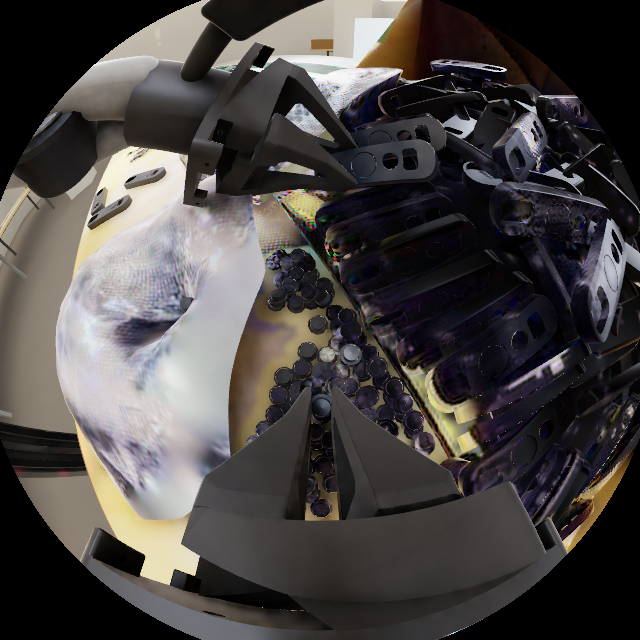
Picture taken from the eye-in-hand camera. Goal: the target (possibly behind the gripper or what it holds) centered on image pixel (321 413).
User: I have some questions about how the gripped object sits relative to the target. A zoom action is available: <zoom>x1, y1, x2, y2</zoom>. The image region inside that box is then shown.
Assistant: <zoom>270, 350, 370, 450</zoom>
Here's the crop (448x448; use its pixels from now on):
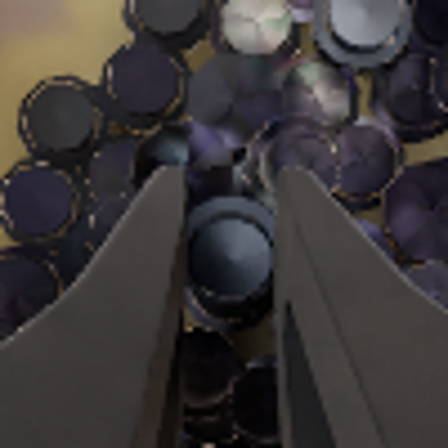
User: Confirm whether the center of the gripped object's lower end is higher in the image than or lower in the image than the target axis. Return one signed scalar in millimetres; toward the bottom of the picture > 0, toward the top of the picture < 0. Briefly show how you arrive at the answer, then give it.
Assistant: Leading end at (229, 249), target at (229, 284)
Gap along the axis ≈ 10.2 mm
Pushed straight on, it lands at (229, 251)
Its miss has a component of 32.5 px toward the top of the picture
Scale that way ≈ 7.8 px/mm
Offset = 32.5 / 7.8 = 4.2 mm
Final answer: -4.2
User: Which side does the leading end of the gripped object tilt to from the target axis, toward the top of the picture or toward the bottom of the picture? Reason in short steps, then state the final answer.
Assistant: Leading end at (229, 249)
10 mm back along its center line: (232, 270)
If it were straight, that would be at (228, 245)
The difference has a component of 24.8 px toward the bottom of the picture
At about 9.16 px/mm, that's 24.8 / 9.16 = 2.7 mm
Its back end leans asin(2.7 / 10) = 16° that way, so its leading end points toward the top of the picture
Final answer: Up
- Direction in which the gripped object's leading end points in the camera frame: [-0.03, 0.13, 0.99]
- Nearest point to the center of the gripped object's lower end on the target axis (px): (228, 284)
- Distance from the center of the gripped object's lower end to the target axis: 4.2 mm
